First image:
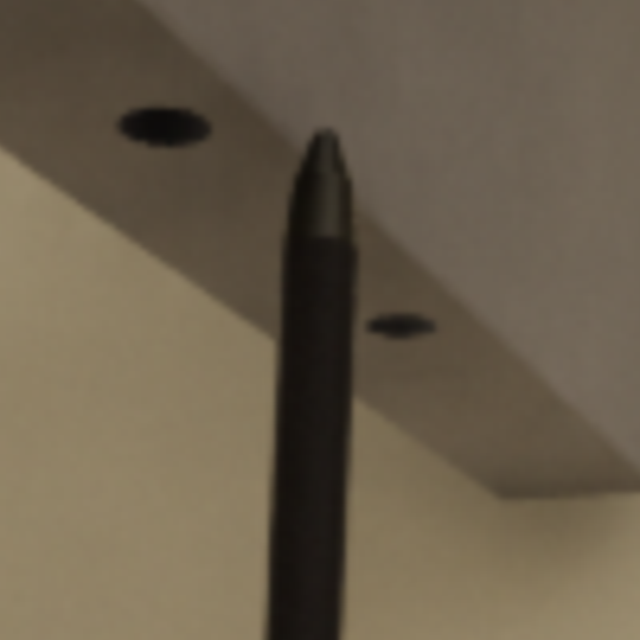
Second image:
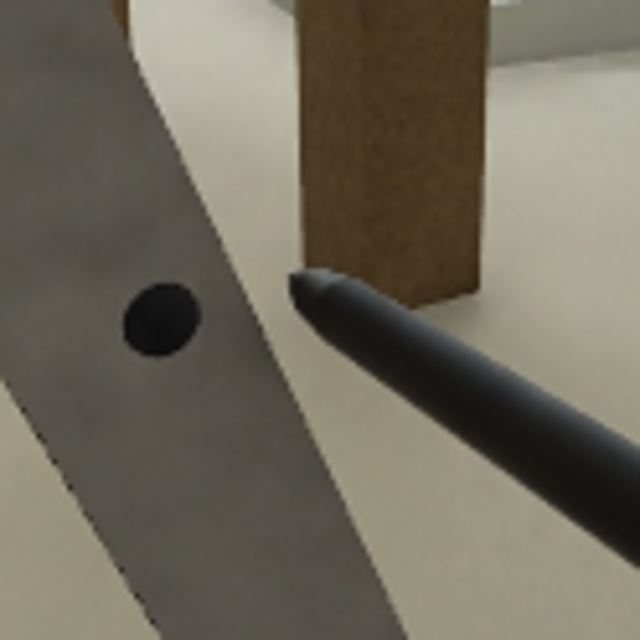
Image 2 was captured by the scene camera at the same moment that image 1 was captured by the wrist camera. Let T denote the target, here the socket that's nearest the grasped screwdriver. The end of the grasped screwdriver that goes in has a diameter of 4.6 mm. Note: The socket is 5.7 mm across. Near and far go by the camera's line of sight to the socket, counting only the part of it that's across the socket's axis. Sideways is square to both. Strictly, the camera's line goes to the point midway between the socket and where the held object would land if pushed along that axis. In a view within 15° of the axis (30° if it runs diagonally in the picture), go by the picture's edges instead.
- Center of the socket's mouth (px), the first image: [164, 127]
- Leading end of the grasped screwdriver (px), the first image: [325, 135]
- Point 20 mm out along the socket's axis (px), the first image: [149, 465]
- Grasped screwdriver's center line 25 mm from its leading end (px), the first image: [306, 557]
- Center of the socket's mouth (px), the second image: [161, 320]
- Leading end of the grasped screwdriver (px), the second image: [295, 280]
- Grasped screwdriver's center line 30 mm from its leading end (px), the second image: [576, 466]
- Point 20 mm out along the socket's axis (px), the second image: [286, 469]
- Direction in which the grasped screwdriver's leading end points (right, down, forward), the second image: [-0.35, -0.23, 0.91]
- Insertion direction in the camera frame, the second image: [-0.35, -0.31, 0.89]
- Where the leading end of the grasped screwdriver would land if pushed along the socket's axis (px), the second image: [289, 275]
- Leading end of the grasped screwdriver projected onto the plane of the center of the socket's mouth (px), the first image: [326, 118]
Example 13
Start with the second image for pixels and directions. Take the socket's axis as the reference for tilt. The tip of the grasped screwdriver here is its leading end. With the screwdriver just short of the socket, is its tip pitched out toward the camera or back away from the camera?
Back away from the camera
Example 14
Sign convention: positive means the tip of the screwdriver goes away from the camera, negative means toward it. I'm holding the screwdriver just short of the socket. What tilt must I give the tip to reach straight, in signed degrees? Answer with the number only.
-3
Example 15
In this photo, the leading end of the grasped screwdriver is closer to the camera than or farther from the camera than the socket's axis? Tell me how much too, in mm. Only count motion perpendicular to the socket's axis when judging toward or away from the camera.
Farther, 4.9 mm
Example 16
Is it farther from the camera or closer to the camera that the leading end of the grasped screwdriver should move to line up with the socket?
Closer
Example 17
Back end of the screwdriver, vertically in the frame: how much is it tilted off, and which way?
3°, up
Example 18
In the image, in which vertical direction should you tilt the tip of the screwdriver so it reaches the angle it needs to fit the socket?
Up
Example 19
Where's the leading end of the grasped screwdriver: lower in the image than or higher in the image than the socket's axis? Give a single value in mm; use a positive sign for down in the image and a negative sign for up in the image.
-8.6
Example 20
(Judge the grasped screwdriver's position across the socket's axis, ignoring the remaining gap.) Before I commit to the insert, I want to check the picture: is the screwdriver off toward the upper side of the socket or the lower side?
It's off toward the upper side in the picture.
